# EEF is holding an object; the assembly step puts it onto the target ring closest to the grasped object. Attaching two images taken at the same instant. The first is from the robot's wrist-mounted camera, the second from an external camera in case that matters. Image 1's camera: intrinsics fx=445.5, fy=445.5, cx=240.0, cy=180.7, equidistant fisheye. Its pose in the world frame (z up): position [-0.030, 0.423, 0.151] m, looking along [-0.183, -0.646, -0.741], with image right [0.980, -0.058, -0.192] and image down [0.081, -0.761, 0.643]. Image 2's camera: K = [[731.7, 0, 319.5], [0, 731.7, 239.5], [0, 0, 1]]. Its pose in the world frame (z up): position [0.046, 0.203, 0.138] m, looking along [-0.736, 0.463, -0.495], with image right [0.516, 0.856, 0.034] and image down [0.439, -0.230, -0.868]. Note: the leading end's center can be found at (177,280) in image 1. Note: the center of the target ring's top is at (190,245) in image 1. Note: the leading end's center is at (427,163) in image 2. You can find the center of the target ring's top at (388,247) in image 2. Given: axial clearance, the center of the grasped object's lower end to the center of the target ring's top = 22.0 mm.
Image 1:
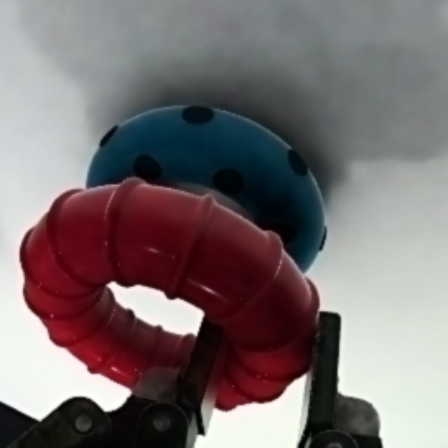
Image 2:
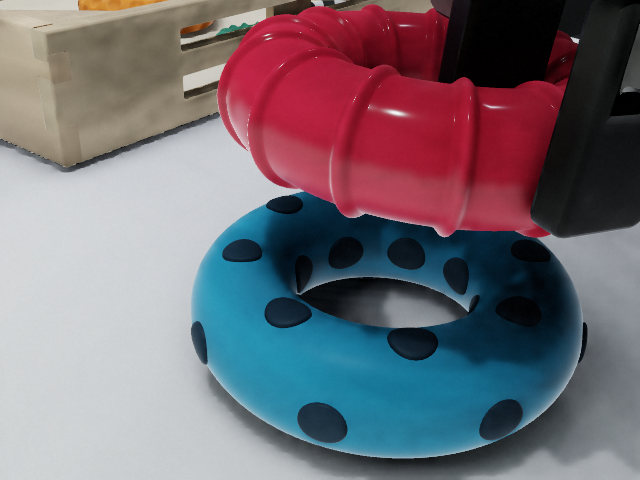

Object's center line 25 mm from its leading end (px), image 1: (152,342)
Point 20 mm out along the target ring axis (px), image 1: (175,287)
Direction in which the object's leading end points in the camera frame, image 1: [0.20, -0.59, 0.78]
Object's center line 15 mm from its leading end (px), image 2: (438,100)
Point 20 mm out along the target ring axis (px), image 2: (395,173)
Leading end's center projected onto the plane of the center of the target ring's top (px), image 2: (418,245)
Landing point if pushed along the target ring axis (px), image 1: (194,232)
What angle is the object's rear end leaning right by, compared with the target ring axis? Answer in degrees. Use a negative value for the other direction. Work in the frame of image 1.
-2
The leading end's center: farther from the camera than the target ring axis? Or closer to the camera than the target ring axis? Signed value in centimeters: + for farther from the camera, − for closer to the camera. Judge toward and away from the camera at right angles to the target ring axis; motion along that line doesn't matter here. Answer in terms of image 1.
-0.77
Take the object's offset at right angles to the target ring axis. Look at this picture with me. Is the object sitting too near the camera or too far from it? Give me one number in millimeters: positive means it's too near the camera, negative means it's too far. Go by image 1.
+7.7 mm
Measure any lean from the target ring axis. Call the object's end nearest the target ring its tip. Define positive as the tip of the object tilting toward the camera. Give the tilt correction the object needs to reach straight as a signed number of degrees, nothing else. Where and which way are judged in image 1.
3
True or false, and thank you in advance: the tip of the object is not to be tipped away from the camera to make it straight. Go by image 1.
True
